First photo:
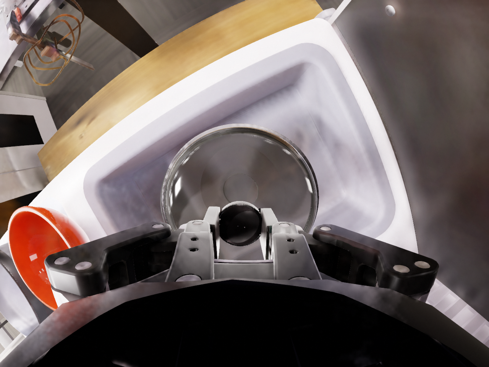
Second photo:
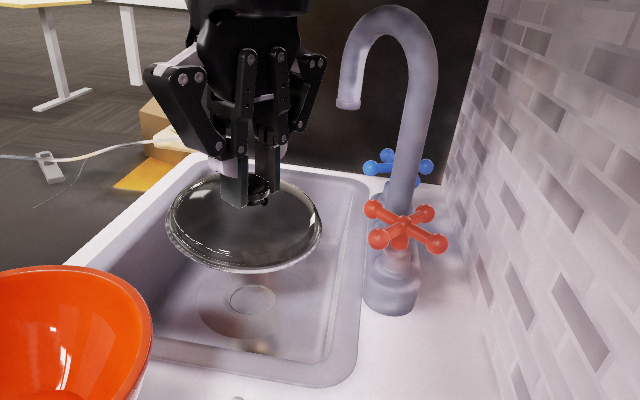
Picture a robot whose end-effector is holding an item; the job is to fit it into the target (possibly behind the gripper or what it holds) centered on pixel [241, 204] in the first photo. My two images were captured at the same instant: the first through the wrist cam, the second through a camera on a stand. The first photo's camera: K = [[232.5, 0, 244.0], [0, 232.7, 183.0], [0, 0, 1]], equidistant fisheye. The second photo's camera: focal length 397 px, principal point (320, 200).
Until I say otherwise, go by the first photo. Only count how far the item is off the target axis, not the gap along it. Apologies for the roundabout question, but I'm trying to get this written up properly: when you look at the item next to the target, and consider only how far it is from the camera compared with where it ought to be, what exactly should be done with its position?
Move it farther from the camera
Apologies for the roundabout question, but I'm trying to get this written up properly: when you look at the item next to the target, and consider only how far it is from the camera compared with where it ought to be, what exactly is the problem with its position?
It's too close to the camera
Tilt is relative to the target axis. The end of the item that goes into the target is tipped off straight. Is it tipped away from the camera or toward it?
toward
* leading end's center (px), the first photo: (240, 204)
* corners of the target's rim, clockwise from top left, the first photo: (92, 185), (315, 56), (386, 217), (183, 317)
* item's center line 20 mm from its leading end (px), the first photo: (240, 215)
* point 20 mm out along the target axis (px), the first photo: (241, 212)
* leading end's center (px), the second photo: (247, 221)
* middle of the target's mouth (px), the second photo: (250, 232)
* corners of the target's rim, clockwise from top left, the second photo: (209, 164), (356, 185), (331, 367), (59, 318)
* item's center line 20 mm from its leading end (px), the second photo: (248, 200)
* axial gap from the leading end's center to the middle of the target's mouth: 10.4 mm
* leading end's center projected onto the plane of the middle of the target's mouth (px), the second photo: (247, 231)
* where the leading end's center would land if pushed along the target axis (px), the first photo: (240, 201)
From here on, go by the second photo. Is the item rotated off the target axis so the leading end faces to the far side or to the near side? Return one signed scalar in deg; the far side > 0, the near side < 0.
5
